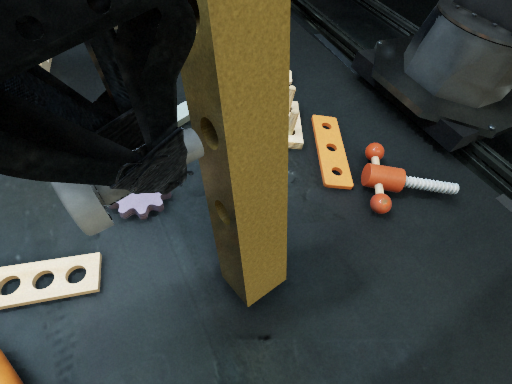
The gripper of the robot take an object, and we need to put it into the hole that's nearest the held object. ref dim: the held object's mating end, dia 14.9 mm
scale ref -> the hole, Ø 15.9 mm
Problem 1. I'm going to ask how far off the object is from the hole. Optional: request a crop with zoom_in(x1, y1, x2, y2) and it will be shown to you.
zoom_in(20, 40, 230, 250)
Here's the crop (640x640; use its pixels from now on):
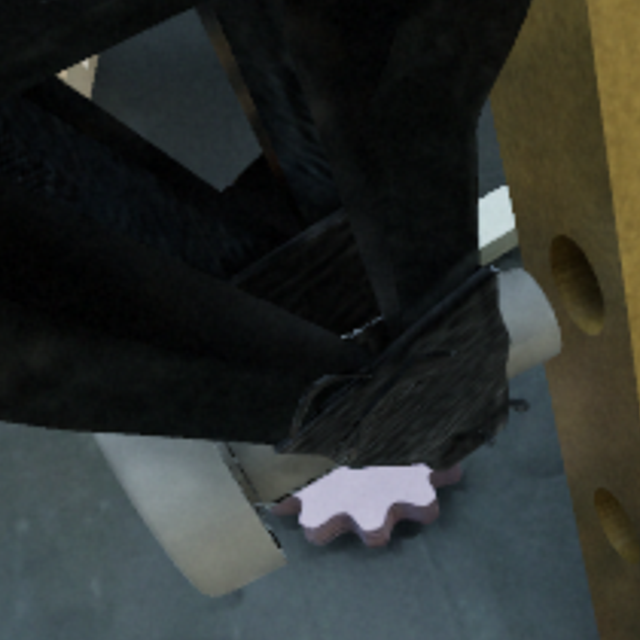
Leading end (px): (537, 311)
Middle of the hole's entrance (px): (576, 285)
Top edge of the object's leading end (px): (516, 267)
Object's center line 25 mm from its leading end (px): (377, 383)
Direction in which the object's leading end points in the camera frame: [0.79, -0.46, 0.40]
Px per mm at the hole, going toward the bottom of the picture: 6.7
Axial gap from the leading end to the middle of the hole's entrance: 8.0 mm
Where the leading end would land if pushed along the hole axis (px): (584, 294)

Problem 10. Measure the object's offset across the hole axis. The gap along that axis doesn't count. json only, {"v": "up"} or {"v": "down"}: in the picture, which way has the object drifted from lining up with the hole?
{"v": "down"}

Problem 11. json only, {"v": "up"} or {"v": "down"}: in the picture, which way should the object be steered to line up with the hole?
{"v": "up"}

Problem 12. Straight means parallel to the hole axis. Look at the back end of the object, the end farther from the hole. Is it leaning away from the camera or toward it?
Away

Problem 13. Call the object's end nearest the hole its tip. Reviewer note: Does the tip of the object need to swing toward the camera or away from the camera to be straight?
The tip needs to swing 2° away from the camera.

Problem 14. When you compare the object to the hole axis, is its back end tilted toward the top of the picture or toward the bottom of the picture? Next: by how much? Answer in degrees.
Down, 3°

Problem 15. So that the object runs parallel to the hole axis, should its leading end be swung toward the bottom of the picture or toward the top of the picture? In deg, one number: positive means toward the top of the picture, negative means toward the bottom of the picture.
-3
